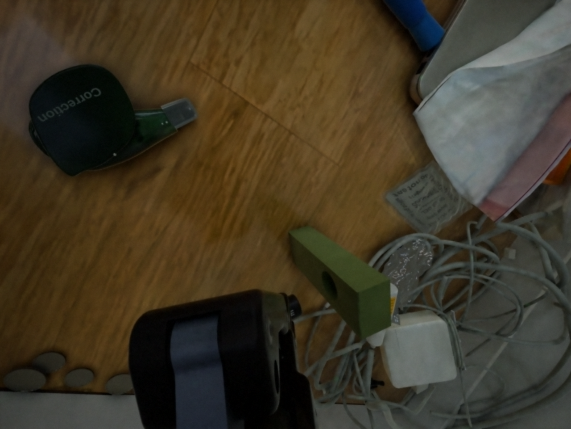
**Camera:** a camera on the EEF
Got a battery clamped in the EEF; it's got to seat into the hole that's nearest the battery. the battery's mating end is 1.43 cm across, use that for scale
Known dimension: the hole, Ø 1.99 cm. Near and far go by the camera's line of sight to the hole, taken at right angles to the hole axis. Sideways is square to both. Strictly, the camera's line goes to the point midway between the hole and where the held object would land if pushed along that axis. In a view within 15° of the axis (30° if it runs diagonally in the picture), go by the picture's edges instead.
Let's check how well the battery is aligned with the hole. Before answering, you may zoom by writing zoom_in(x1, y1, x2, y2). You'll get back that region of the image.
zoom_in(270, 240, 370, 340)
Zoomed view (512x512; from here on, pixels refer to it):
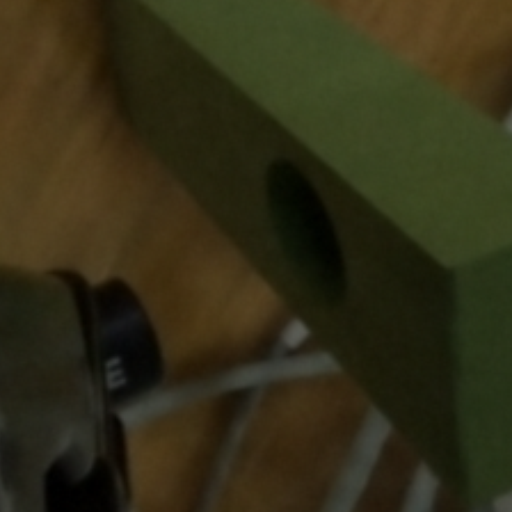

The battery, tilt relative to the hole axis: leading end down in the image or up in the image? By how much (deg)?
3.4 degrees up

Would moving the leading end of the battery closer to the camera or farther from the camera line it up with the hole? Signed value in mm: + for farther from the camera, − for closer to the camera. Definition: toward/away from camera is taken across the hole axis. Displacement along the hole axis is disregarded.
-3.9

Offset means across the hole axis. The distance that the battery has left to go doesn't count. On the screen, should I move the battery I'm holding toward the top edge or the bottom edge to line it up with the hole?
top
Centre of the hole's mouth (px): (304,233)
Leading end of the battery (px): (139,330)
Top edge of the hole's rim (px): (273,158)
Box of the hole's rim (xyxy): [266, 157, 346, 311]
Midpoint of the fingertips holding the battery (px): (15,373)
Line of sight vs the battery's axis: 75.3 degrees
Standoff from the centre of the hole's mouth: 23.5 mm
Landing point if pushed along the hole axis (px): (305,265)
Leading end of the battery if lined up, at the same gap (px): (135,297)
